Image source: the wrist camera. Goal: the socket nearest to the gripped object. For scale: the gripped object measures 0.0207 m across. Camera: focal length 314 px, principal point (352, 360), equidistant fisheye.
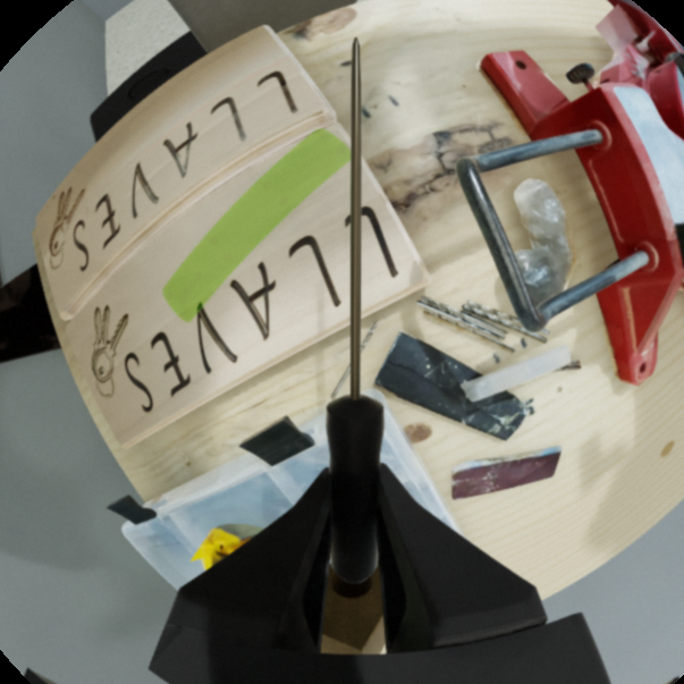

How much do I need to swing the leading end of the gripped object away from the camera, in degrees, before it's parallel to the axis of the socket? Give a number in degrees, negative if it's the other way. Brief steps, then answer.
Leading end at (354, 572)
50 mm back along its center line: (354, 496)
If it were straight, that would be at (351, 489)
The difference has a component of 6.6 px towards the camera
At about 1.55 px/mm, that's 6.6 / 1.55 = 4.3 mm
Its rear end leans asin(4.3 / 50) = 5° that way, so its leading end points away from the camera
Answer: -5
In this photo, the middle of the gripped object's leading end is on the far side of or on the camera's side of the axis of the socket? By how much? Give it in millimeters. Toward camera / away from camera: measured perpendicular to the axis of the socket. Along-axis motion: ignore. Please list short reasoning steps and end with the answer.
Leading end at (354, 572), socket at (351, 582)
Gap along the axis ≈ 22.8 mm
Pushed straight in, it lands at (355, 598)
Its miss has a component of 15.9 px towards the camera
Scale that way ≈ 1.43 px/mm
Offset = 15.9 / 1.43 = 11.1 mm
Answer: camera's side, 11.1 mm
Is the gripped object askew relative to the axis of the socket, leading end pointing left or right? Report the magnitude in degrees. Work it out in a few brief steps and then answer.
Leading end at (354, 572)
50 mm back along its center line: (354, 496)
If it were straight, that would be at (351, 489)
The difference has a component of 2.6 px right
At about 2.69 px/mm, that's 2.6 / 2.69 = 1.0 mm
Its rear end leans asin(1.0 / 50) = 1° that way, so its leading end points left
Answer: left, 1 deg
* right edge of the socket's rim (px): (372, 581)
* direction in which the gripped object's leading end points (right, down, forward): [0.00, 0.96, 0.29]
